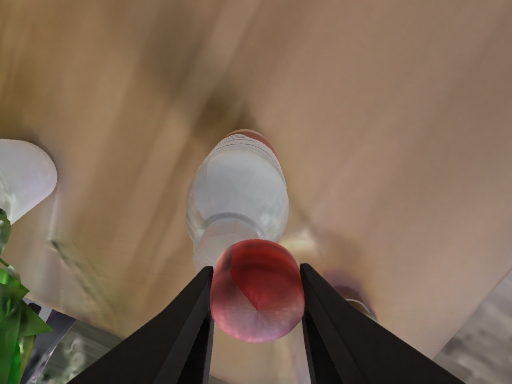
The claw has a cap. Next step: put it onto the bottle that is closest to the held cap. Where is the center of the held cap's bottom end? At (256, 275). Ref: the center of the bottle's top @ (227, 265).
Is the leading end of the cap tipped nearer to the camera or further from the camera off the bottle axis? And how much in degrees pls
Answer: nearer, 8°
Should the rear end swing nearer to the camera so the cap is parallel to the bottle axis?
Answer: yes
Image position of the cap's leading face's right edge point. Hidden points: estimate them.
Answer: (300, 277)
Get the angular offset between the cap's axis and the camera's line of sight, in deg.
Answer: 40°
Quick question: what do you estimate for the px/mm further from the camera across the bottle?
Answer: 2.3
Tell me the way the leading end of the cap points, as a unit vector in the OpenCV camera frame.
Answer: [-0.02, -0.42, 0.91]
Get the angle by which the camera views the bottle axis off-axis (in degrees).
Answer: 31°
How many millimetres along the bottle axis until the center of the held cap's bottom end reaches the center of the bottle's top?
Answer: 4.4 mm
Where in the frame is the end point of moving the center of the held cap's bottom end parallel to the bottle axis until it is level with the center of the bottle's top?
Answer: (256, 269)
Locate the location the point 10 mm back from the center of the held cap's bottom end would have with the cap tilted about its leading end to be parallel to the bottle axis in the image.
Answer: (256, 291)
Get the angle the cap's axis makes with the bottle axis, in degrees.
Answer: 8°
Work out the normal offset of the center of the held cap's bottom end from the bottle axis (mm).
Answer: 11.6 mm
